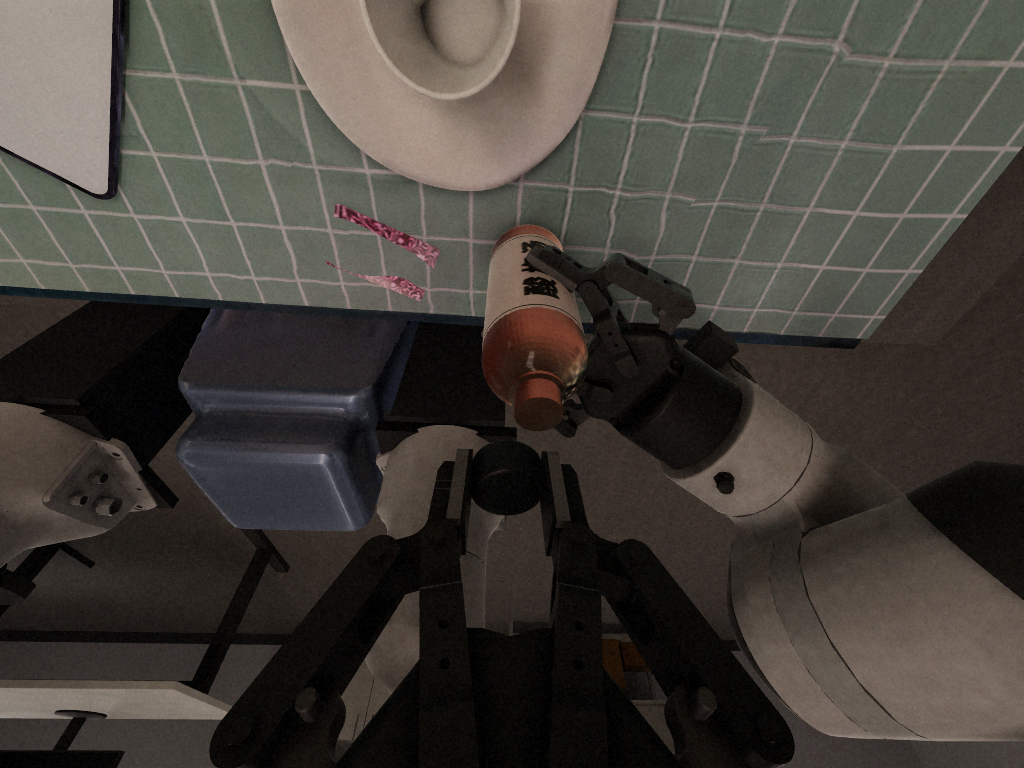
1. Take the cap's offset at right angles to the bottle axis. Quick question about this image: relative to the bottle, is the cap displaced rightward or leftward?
It's displaced leftward.
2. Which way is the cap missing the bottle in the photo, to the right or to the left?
It's missing it to the left.
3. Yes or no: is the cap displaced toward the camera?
Yes
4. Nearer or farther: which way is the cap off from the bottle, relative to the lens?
Nearer
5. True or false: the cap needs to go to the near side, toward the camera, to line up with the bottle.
False
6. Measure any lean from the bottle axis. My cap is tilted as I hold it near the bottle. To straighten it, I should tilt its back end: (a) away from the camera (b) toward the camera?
a
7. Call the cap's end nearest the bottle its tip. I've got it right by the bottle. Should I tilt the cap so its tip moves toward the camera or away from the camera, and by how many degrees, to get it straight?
Tip toward the camera, 7°
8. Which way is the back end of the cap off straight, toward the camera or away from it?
Toward the camera, by 7°.
